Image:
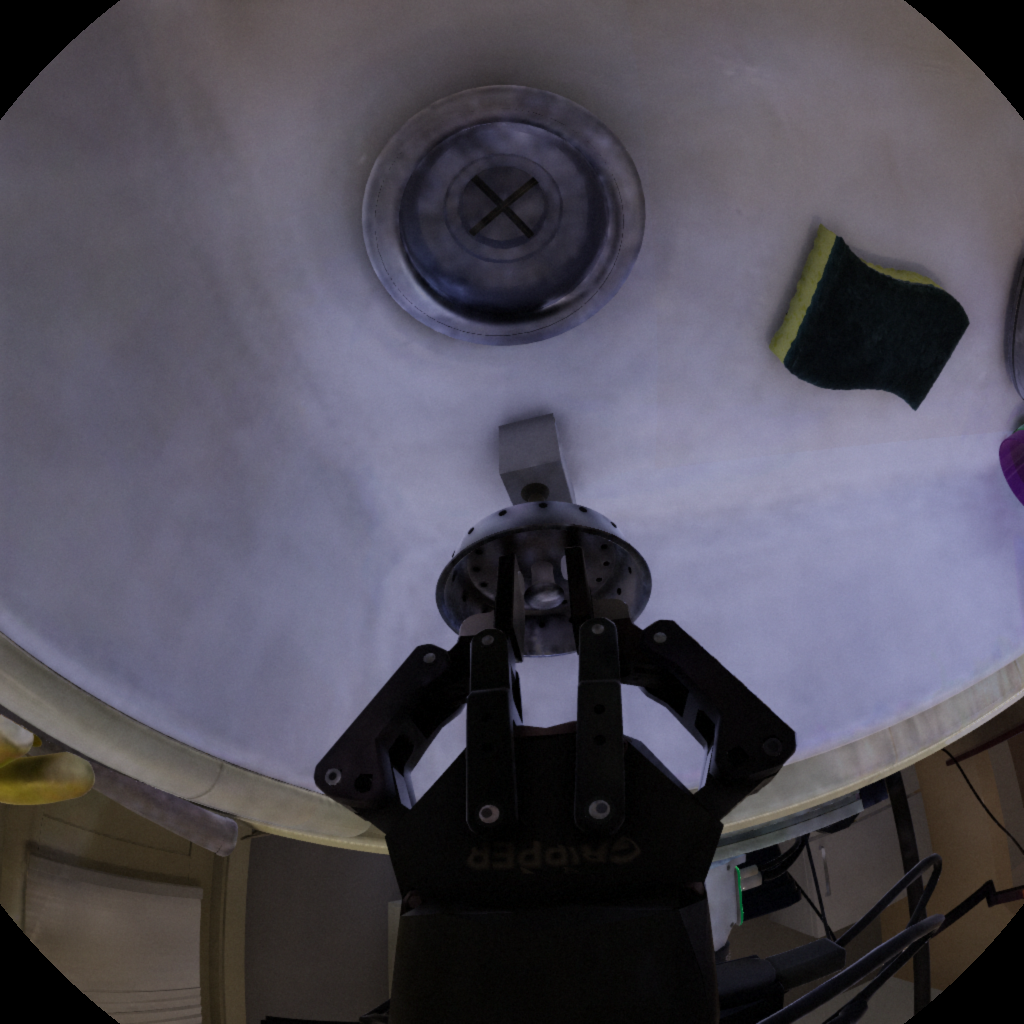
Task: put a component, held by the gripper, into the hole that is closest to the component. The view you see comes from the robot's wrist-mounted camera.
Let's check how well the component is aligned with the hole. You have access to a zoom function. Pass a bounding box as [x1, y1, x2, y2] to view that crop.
[480, 460, 580, 560]
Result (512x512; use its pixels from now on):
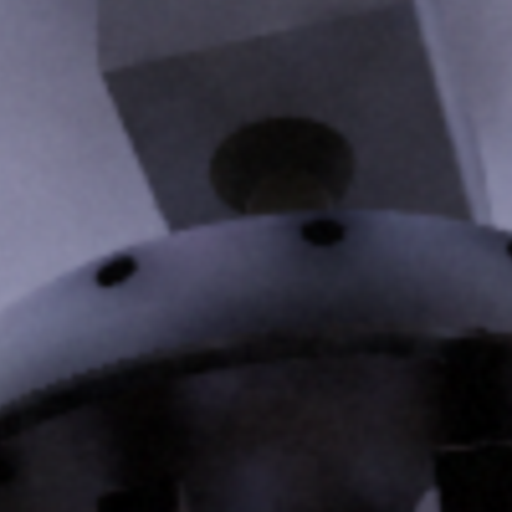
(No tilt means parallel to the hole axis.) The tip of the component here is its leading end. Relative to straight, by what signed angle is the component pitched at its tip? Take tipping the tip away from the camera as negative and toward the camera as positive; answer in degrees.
-6°
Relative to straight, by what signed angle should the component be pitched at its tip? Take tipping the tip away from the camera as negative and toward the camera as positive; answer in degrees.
+6°
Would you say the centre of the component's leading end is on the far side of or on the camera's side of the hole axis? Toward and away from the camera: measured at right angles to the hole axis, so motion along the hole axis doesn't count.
Far side
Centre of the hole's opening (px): (282, 170)
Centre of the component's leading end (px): (287, 196)
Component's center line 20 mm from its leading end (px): (300, 345)
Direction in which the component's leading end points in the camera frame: [-0.01, -0.66, 0.75]
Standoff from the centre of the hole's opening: 1.5 mm
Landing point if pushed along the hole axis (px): (286, 185)
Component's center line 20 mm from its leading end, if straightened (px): (302, 362)
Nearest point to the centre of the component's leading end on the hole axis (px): (283, 181)
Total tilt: 6°
